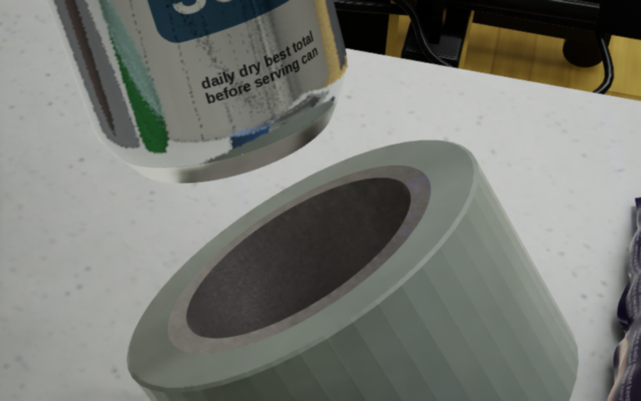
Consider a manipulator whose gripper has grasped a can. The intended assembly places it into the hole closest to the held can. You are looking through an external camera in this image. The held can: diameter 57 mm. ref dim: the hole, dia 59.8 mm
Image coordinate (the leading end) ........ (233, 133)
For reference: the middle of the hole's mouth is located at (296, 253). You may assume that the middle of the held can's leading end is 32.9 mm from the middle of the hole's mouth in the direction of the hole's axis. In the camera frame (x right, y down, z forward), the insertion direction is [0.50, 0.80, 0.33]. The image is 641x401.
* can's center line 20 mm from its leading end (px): (208, 50)
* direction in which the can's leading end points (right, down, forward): [0.24, 0.86, 0.45]
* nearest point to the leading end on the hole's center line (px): (222, 137)
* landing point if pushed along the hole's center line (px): (307, 251)
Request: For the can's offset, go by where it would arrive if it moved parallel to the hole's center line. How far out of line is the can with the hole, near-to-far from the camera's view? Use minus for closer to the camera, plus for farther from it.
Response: -2.6 mm
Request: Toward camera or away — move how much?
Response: 2.6 mm away from the camera.
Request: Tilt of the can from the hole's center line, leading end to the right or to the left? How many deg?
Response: 14° left
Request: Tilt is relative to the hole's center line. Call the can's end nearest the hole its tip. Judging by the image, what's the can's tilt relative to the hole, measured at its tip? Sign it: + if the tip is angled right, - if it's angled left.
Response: -14°
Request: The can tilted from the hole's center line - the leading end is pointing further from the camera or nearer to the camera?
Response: further
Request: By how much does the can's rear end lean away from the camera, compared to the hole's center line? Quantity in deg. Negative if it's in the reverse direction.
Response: -9
